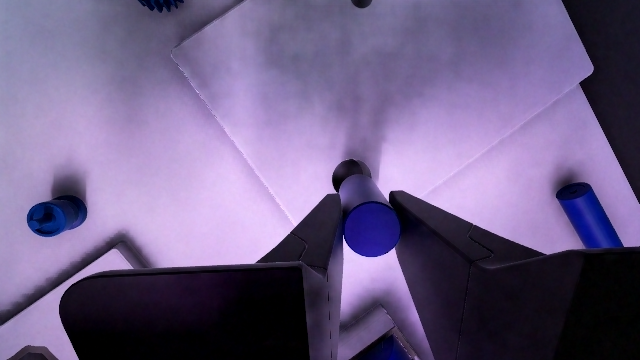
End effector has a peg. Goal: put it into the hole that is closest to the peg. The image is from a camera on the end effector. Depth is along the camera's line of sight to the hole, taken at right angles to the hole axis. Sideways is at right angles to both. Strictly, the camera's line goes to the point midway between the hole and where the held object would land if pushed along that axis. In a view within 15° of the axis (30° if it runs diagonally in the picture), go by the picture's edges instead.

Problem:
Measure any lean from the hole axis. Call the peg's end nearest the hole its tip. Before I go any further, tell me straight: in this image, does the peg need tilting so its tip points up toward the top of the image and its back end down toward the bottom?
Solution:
No

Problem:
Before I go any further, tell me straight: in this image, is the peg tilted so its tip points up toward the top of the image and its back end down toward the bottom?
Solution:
Yes

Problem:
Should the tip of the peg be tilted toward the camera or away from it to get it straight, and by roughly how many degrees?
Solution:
Toward the camera, 7°

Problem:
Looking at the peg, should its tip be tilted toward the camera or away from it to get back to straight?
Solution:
toward

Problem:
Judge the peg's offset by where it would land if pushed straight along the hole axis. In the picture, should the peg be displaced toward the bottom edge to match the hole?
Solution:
No

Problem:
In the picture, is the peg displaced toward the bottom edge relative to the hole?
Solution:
Yes

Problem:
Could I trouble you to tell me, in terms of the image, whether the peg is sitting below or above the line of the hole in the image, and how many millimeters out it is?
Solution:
Below, 3.8 mm

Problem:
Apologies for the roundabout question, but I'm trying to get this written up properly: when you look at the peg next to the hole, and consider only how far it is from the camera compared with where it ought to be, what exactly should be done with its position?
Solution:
Move it closer to the camera
